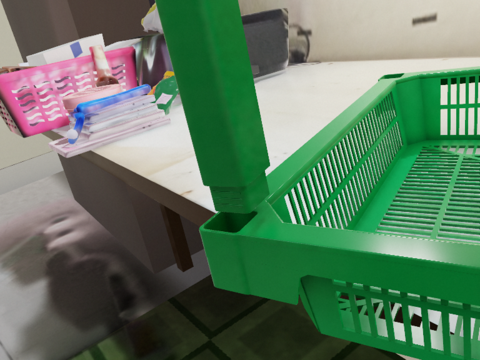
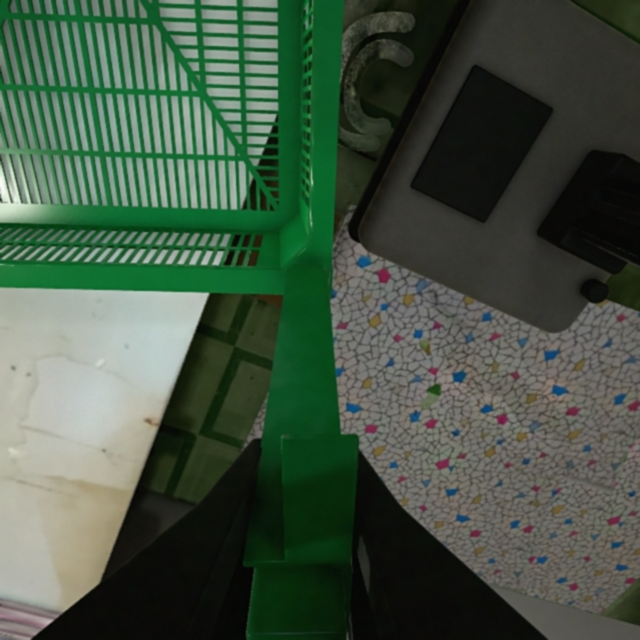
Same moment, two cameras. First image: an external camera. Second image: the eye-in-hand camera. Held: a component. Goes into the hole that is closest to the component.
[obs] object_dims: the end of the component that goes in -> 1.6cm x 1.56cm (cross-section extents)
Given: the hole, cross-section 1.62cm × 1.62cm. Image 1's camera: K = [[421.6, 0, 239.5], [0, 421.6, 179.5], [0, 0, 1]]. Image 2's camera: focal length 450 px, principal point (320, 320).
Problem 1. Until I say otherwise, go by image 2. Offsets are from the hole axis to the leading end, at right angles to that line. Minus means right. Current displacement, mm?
3.2 mm
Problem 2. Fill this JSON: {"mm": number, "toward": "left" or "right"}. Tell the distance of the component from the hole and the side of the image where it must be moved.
{"mm": 3.2, "toward": "right"}
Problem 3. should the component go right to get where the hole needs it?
yes
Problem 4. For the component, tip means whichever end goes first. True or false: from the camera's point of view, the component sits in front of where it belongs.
True
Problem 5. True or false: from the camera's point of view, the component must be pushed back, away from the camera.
True
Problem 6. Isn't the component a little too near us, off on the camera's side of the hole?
Yes
